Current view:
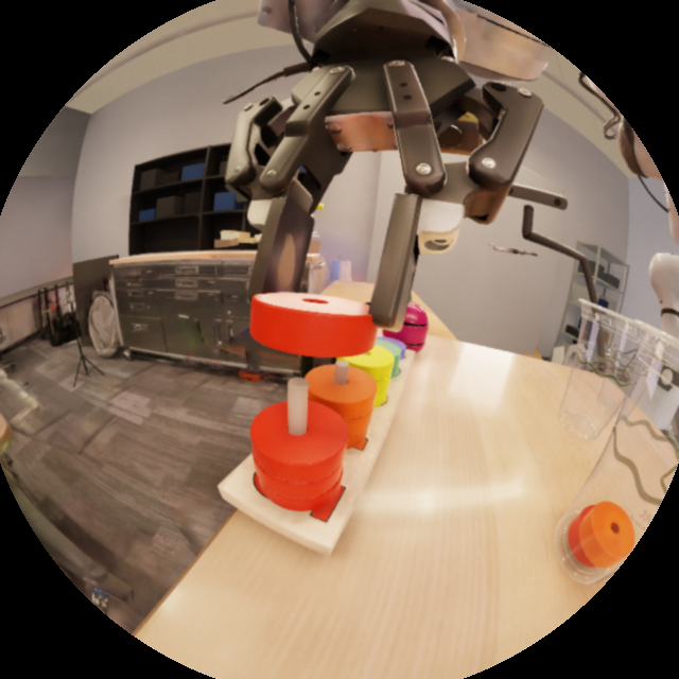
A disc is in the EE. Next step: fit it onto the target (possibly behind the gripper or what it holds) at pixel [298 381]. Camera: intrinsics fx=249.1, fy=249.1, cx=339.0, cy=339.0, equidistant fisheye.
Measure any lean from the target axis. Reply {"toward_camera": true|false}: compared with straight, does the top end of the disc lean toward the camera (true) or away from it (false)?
{"toward_camera": false}
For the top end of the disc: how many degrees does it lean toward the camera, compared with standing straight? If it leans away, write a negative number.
-5.2°
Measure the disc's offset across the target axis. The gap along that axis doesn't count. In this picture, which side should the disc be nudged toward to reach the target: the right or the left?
It should be nudged toward the left.
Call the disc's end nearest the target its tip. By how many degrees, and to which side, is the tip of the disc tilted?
2.8° to the left
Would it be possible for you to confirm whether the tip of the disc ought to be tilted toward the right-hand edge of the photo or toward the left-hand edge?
It ought to be tilted toward the right-hand edge.
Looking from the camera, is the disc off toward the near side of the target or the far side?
Near side
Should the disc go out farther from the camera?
Yes
